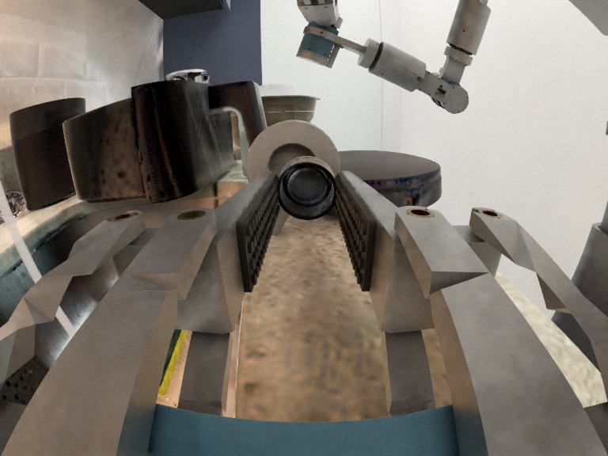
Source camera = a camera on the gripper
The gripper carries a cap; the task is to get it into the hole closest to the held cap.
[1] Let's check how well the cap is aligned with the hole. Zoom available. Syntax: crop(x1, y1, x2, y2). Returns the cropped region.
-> crop(230, 120, 360, 250)
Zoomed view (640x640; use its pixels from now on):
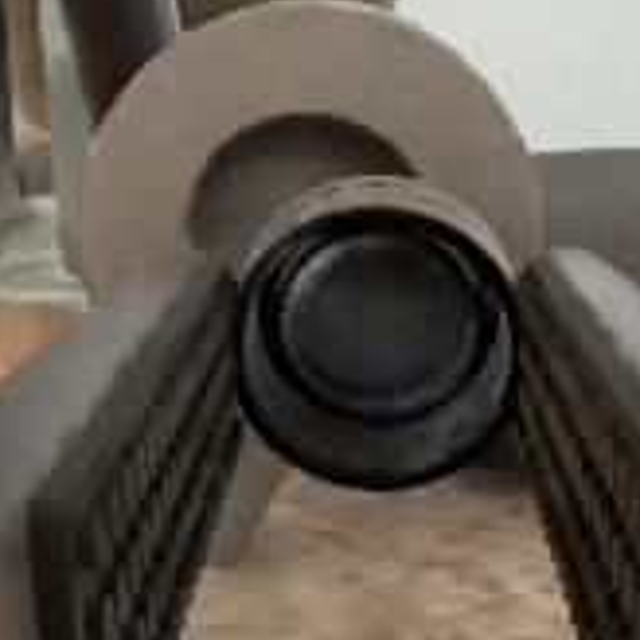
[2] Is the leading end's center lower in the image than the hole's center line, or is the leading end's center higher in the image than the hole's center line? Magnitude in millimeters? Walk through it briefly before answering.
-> Leading end at (378, 307), hole at (307, 237)
Gap along the axis ≈ 21.7 mm
Pushed straight in, it lands at (377, 261)
Its miss has a component of 24.1 px down in the image
Scale that way ≈ 8.0 px/mm
Offset = 24.1 / 8.0 = 3.0 mm
Answer: lower, 3.0 mm
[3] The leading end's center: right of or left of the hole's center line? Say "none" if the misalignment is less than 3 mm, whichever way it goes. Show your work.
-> Leading end at (378, 307), hole at (307, 237)
Gap along the axis ≈ 21.7 mm
Pushed straight in, it lands at (377, 261)
Its miss has a component of 69.8 px right
Scale that way ≈ 8.26 px/mm
Offset = 69.8 / 8.26 = 8.5 mm
Answer: right
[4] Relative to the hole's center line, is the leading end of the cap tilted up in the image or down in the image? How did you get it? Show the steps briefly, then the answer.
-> Leading end at (378, 307)
10 mm back along its center line: (377, 340)
If it were straight, that would be at (378, 333)
The difference has a component of 6.3 px down in the image
At about 9.7 px/mm, that's 6.3 / 9.7 = 0.6 mm
Its tail end leans asin(0.6 / 10) = 3° that way, so its leading end points up in the image
Answer: up
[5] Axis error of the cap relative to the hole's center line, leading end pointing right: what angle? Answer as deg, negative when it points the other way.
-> 0
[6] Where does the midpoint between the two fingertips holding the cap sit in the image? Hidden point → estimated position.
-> (377, 358)
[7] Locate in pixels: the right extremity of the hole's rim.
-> (435, 237)
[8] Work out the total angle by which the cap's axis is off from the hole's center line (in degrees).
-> 4°
